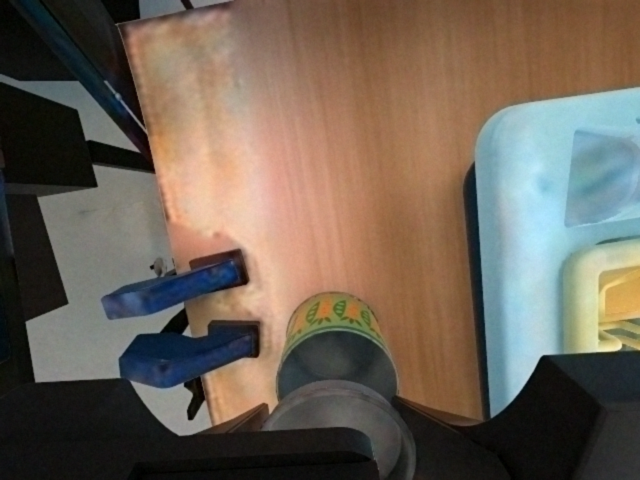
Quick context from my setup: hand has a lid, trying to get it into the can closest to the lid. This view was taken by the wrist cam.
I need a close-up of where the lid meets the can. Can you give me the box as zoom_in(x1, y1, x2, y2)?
zoom_in(220, 220, 480, 480)
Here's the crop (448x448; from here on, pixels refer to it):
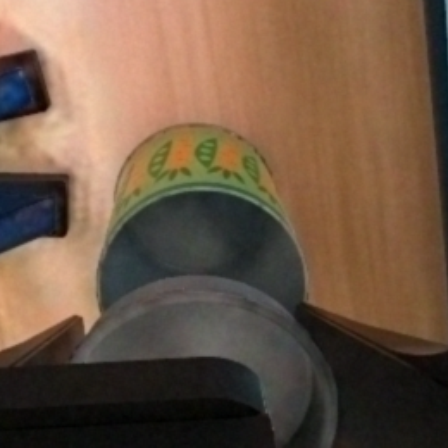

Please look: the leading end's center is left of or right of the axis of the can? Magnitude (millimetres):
left, 3.5 mm

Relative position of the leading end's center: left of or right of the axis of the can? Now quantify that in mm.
left, 3.5 mm

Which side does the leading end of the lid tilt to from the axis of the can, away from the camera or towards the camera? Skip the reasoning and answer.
towards

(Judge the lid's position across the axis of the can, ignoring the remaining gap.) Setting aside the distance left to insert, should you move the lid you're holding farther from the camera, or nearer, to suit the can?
Nearer

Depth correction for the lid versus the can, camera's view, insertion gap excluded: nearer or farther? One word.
nearer

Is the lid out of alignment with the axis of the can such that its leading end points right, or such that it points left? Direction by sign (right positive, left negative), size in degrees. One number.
-1

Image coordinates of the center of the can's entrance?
(202, 287)

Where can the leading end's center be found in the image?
(195, 380)

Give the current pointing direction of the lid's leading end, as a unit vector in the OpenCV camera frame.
[-0.01, -0.19, 0.98]
